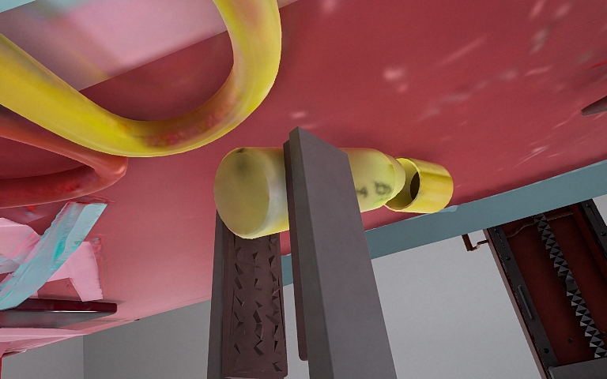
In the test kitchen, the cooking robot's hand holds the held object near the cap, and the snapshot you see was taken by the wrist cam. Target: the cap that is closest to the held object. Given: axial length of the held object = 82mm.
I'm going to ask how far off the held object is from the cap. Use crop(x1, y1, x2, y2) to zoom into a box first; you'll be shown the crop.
crop(320, 110, 460, 250)
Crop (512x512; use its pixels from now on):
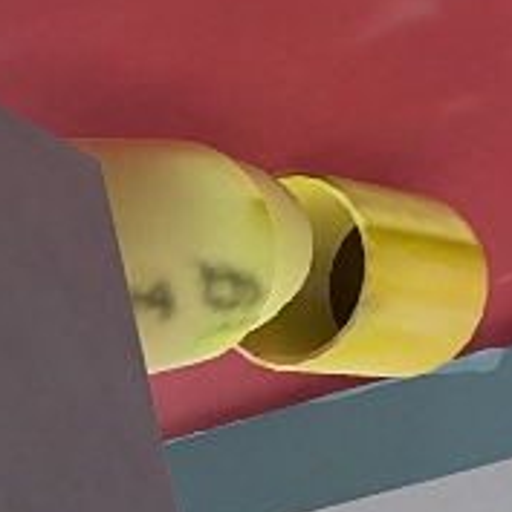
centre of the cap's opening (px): [287, 269]
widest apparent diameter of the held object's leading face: 148 px
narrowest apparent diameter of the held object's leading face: 135 px
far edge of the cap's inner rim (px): [217, 259]
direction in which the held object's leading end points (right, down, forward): [0.63, -0.08, 0.78]
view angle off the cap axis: 36°
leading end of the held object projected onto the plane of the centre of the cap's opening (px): [287, 250]
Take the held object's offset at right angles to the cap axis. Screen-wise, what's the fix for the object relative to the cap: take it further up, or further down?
Take it further down on the screen.
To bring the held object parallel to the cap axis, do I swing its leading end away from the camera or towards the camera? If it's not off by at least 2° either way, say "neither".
towards
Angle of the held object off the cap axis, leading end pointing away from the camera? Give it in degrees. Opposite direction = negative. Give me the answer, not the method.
+12
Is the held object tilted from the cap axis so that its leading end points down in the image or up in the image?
up
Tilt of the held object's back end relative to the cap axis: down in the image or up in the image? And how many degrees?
7° down
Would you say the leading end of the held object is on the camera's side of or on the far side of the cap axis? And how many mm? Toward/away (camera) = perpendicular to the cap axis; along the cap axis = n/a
0.5 mm to the far side
